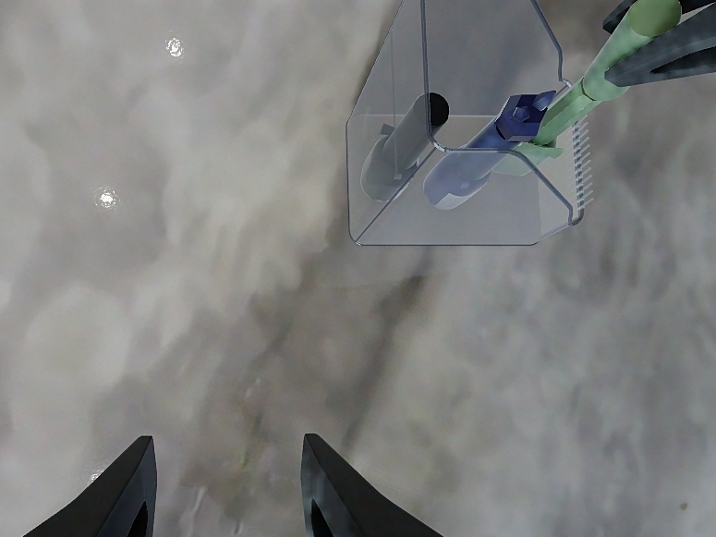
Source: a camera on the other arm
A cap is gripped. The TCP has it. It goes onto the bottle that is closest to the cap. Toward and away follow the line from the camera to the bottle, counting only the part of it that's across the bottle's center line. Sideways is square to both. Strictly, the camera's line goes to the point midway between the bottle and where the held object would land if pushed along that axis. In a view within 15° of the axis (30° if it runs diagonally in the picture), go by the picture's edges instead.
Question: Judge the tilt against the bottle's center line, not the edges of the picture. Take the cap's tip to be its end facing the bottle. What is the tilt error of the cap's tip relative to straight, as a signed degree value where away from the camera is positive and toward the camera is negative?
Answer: +18.0°
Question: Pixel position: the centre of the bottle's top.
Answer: [595, 86]
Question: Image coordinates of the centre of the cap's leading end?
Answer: [607, 80]
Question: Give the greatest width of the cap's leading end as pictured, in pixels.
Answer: 51 px
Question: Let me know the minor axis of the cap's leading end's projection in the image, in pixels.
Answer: 41 px
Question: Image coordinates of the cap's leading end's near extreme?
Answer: [588, 96]
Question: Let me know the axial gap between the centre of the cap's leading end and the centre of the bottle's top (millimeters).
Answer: 7 mm
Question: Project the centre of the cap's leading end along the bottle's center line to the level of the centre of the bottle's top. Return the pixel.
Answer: [596, 89]
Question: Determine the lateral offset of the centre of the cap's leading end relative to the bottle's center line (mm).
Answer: 2 mm
